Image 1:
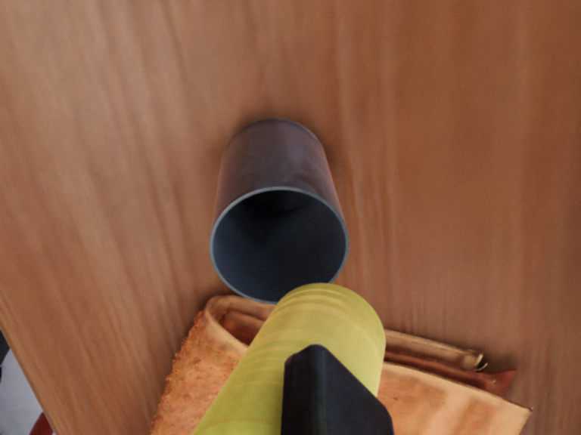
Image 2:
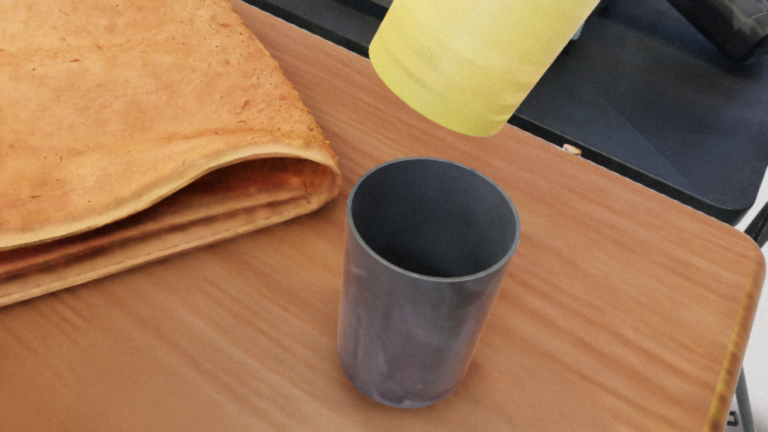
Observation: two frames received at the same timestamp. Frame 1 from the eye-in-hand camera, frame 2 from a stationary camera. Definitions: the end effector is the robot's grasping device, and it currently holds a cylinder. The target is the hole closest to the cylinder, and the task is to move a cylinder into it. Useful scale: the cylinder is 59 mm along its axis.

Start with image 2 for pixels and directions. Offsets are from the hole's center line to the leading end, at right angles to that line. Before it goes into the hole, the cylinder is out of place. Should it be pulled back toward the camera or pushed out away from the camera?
Pushed out
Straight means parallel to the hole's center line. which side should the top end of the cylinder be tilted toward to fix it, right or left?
left
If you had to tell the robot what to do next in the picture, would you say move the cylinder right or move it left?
I'd say move it right.
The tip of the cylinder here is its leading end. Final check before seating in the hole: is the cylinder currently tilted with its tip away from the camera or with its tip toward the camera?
It is tilted with its tip 8° toward the camera.
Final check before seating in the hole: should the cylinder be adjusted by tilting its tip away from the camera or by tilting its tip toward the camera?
It should be adjusted by tilting its tip 8° away from the camera.
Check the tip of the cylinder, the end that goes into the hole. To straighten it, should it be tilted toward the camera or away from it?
Away from it
